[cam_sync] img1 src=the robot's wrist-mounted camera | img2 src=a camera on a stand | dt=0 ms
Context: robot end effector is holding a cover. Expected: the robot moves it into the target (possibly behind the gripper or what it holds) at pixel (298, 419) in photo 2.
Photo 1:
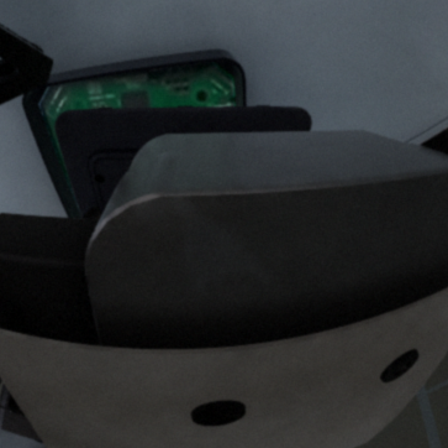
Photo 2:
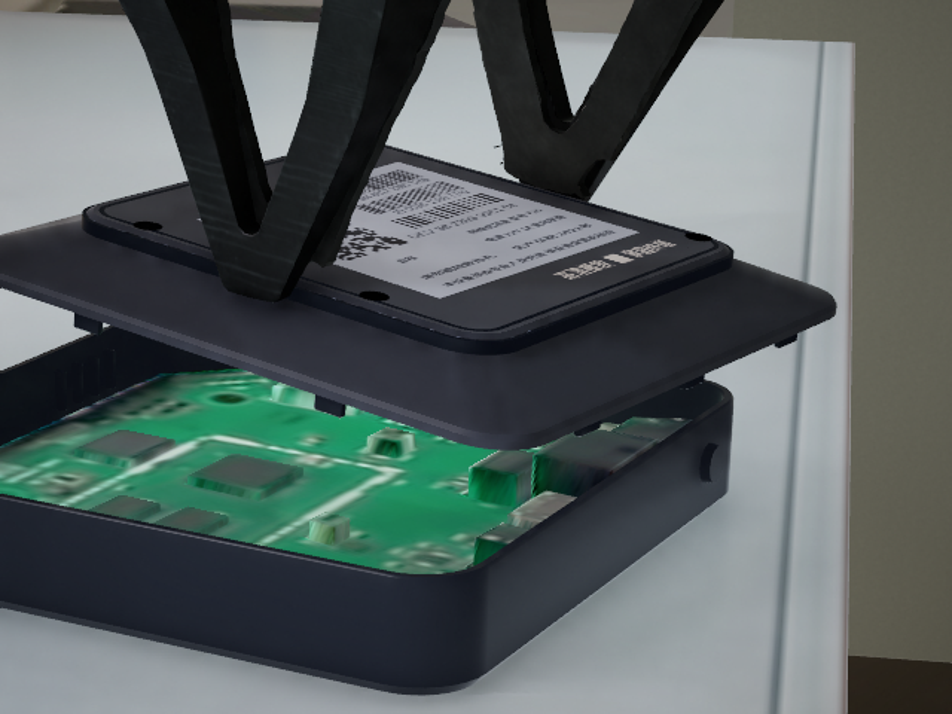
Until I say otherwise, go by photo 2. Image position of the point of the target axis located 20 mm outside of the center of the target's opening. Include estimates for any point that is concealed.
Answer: x=300, y=296

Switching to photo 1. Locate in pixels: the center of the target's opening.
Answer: x=143, y=170

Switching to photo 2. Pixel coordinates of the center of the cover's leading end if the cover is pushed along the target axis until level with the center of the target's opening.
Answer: x=405, y=395

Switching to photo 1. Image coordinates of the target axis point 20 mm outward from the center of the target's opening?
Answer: x=139, y=195

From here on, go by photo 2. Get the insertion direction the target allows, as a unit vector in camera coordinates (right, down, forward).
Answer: [-0.03, 0.96, 0.28]

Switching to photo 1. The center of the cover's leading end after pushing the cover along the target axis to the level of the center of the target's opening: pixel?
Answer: x=182, y=179

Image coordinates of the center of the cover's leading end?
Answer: x=183, y=198

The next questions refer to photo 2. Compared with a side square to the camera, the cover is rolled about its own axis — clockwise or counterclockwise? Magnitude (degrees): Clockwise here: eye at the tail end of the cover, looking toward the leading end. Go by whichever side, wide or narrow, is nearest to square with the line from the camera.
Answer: clockwise, 33°

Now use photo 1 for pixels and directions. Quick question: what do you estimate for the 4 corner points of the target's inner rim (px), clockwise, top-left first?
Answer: x=19, y=91, x=241, y=58, x=242, y=228, x=80, y=239

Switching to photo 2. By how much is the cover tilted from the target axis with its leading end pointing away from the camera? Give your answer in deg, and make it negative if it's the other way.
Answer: 3

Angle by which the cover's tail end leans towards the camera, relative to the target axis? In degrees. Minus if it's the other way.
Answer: 3

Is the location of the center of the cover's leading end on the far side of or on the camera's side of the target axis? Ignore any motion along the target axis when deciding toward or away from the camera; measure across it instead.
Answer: far side

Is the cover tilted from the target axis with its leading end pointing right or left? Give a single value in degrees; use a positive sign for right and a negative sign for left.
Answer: -5

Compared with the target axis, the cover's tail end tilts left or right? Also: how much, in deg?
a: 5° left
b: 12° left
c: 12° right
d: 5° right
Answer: d

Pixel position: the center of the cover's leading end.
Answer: x=407, y=301

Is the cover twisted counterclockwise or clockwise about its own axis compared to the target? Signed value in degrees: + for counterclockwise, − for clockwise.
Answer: -7

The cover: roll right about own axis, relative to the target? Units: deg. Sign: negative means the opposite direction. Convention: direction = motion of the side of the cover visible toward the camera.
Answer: -7

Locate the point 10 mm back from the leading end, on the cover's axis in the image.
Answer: x=414, y=242

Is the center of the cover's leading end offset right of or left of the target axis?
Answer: right
